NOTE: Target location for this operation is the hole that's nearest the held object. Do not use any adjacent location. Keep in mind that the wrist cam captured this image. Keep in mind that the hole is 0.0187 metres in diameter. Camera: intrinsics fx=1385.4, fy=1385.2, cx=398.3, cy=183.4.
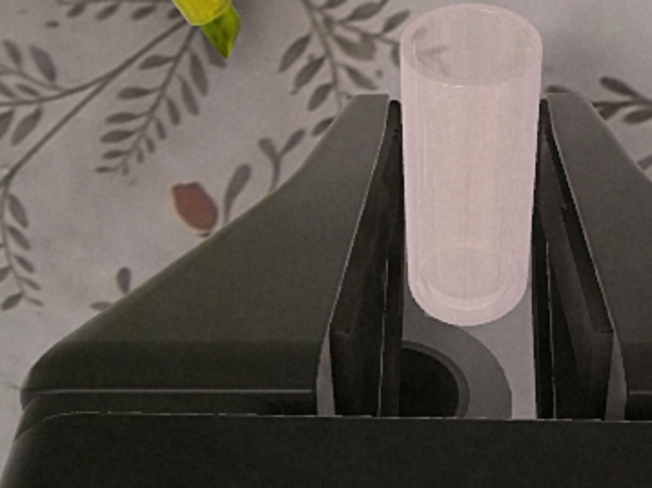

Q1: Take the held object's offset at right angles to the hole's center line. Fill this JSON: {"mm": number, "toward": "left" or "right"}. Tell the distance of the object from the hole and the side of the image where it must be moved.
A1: {"mm": 10, "toward": "left"}

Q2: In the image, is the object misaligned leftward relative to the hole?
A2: No

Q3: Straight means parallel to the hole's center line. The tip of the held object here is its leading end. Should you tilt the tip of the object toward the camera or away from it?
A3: toward

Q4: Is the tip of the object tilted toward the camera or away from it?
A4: away

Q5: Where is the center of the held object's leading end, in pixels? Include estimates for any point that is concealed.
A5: (467, 282)

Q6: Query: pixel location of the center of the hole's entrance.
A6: (388, 396)

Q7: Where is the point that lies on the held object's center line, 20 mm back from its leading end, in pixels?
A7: (469, 160)

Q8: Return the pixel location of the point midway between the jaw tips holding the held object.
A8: (466, 151)

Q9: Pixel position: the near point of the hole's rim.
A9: (387, 451)

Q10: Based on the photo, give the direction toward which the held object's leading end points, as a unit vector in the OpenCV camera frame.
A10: [0.02, 0.75, 0.67]

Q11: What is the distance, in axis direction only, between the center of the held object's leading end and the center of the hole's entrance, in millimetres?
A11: 21

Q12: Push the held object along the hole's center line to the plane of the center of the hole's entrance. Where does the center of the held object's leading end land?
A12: (465, 398)

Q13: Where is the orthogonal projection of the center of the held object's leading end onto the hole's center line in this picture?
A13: (384, 280)
